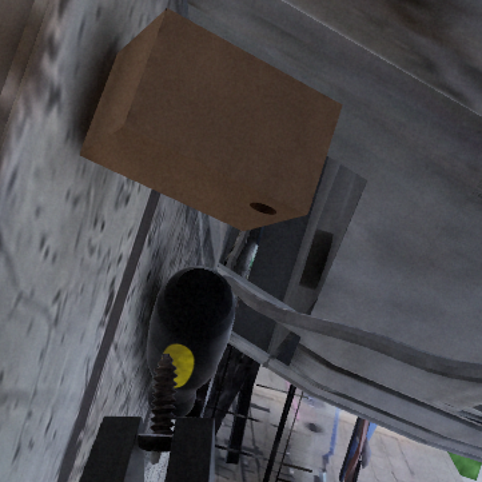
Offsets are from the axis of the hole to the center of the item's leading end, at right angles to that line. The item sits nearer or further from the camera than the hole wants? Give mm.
Nearer, 2.3 mm.
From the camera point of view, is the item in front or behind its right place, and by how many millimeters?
In front, 2.3 mm
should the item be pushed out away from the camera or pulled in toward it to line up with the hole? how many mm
pushed out away from the camera, 2.3 mm
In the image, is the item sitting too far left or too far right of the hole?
Left
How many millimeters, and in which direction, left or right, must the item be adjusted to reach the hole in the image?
8.2 mm, right
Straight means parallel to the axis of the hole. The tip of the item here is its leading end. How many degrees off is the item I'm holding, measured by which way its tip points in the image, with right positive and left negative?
-15.2°
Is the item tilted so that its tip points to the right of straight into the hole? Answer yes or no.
no
